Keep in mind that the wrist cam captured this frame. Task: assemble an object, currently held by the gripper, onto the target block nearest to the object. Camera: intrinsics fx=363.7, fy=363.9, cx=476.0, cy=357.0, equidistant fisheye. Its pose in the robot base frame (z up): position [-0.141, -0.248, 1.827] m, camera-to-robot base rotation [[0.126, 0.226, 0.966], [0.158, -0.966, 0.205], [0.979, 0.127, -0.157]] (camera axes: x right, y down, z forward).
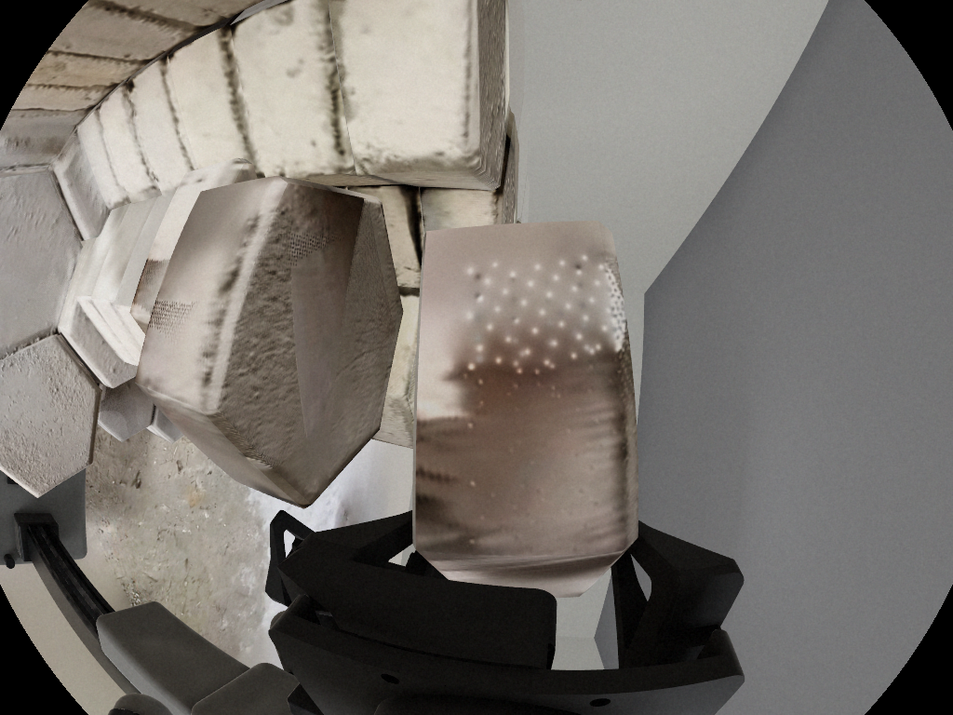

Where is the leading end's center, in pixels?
[465, 411]

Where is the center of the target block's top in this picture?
[341, 340]

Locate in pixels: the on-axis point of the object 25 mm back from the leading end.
[508, 410]

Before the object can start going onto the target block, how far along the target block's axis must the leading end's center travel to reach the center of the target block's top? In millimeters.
87 mm

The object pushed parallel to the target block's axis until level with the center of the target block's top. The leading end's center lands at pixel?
[337, 388]

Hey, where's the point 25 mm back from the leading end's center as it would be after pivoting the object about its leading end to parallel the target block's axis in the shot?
[507, 417]

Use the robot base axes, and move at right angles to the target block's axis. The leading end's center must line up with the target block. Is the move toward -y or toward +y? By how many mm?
31 mm +y

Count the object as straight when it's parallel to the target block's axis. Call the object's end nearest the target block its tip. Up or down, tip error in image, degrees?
Down 9°

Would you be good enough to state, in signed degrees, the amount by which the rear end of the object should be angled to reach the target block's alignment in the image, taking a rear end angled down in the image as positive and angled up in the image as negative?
+9°

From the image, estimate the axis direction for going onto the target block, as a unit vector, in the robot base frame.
[0.00, 0.00, -1.00]

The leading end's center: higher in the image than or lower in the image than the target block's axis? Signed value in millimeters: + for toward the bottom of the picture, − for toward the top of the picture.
32

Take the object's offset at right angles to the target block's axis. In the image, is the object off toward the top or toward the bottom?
Bottom

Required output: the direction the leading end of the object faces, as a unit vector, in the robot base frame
[0.02, -0.16, -0.99]

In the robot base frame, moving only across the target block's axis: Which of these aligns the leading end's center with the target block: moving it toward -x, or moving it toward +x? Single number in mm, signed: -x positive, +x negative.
7
